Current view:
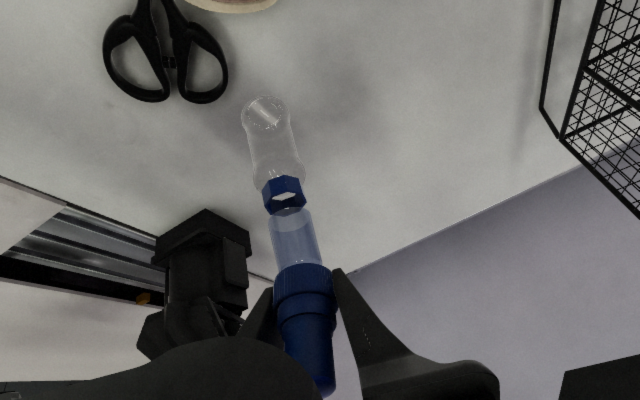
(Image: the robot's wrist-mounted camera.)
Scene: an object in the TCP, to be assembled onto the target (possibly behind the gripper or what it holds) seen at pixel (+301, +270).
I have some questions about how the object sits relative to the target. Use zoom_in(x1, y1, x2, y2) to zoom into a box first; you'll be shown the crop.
zoom_in(200, 190, 400, 390)
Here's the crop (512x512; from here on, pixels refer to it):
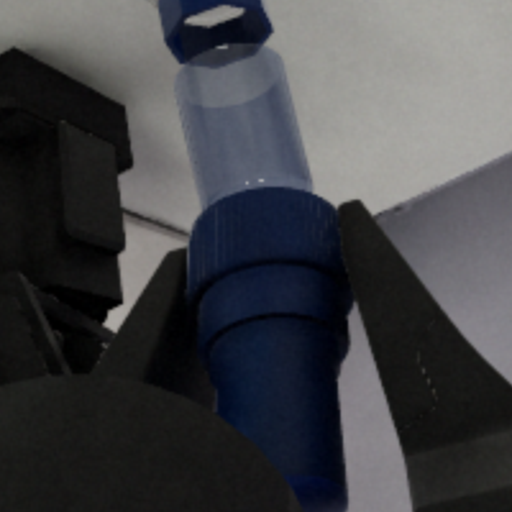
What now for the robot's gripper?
Tilt the object's back end 8 deg right and 15 deg away from the camera, pivoting on its leading end. Move the object 2 mm toward the camera. Then push it straight on.
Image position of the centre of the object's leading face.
(268, 237)
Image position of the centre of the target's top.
(259, 205)
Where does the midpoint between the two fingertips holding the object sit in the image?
(262, 247)
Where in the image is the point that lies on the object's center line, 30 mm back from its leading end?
(277, 405)
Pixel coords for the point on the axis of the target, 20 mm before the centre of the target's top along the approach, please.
(285, 316)
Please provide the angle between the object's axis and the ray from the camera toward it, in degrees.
53 deg
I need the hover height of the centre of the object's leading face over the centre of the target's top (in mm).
6 mm
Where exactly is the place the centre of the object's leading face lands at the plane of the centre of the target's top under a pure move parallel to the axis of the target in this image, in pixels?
(261, 209)
